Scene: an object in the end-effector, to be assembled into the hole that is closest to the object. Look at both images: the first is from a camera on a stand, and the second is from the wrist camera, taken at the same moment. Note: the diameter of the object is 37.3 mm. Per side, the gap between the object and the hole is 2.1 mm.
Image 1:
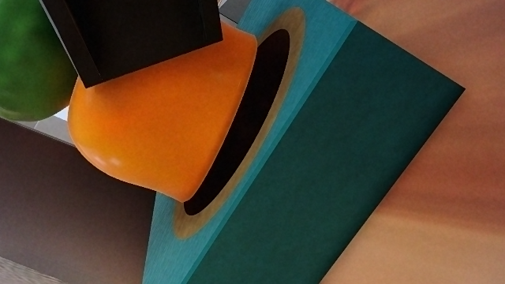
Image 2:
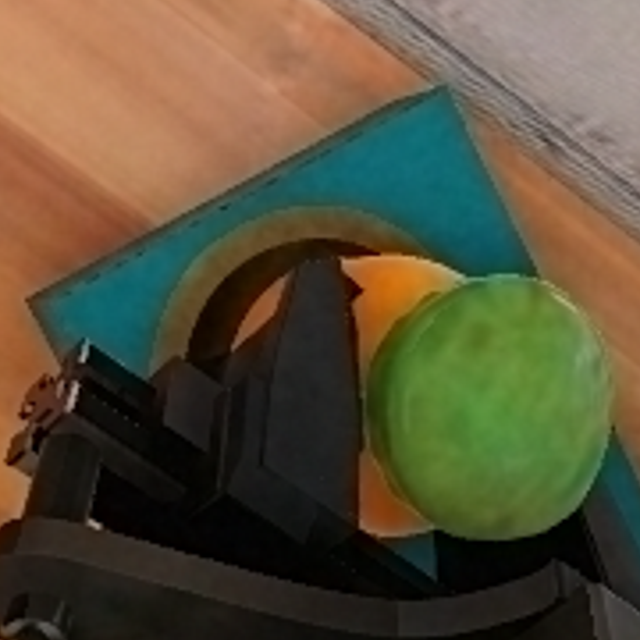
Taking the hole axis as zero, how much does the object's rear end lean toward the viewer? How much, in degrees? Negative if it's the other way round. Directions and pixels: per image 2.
-6.1

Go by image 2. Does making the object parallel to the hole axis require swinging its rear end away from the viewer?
no

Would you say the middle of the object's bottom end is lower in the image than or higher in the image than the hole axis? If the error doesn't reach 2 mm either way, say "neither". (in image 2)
neither

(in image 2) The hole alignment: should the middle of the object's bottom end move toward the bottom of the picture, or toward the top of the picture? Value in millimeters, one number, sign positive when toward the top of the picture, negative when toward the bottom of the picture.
+0.3

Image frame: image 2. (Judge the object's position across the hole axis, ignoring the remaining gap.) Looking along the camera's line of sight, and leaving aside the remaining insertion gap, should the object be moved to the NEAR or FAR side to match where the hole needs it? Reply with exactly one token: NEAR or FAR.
NEAR
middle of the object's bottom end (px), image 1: (219, 119)
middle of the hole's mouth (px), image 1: (232, 120)
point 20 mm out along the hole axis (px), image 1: (142, 73)
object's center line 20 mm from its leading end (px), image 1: (127, 79)
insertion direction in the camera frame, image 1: [0.85, 0.44, 0.27]
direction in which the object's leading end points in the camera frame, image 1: [0.90, 0.39, 0.20]
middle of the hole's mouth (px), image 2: (320, 380)
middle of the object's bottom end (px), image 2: (340, 385)
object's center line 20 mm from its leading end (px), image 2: (412, 396)
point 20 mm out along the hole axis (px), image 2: (376, 389)
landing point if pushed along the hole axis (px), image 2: (335, 385)
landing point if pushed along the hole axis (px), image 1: (228, 124)
